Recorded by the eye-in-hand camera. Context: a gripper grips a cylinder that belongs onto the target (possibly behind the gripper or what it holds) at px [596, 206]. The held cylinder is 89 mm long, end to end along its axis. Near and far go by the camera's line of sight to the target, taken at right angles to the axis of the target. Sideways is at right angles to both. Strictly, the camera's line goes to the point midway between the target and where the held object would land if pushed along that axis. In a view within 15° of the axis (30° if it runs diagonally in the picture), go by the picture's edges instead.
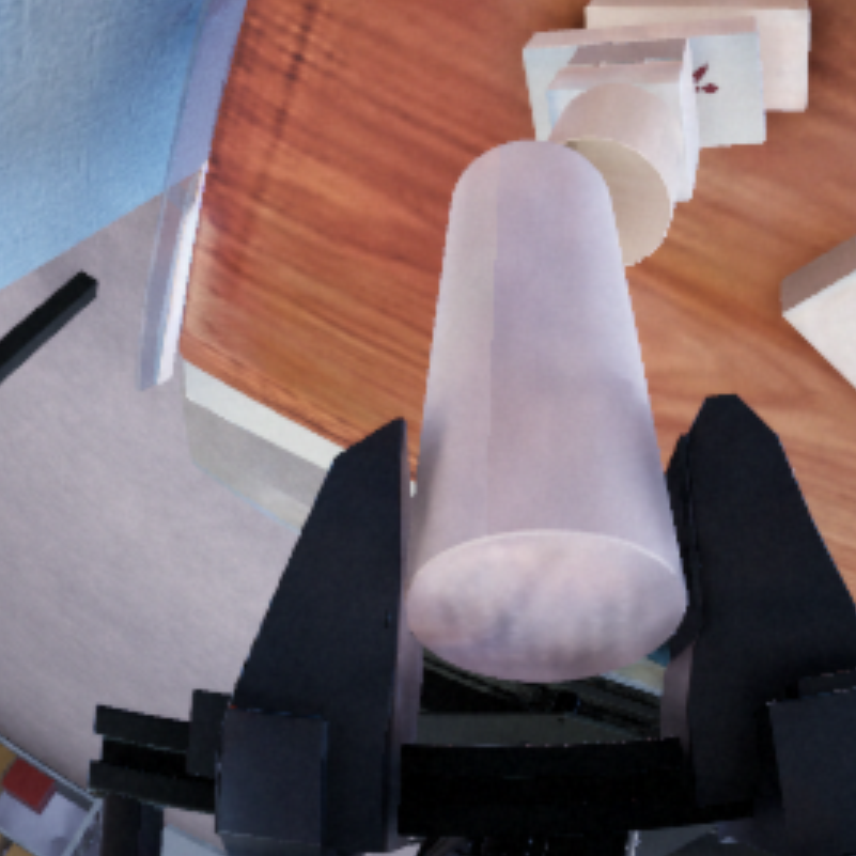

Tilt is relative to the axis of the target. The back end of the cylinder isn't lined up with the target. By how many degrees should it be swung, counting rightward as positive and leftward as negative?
-14°
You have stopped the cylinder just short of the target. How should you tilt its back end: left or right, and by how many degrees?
Left, 14°
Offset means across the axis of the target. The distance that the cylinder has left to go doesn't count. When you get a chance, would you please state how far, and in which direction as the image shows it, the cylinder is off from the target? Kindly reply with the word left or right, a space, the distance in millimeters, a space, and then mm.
left 11.1 mm
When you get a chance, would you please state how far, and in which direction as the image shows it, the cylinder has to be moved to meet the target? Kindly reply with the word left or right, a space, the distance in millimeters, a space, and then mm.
right 11.1 mm
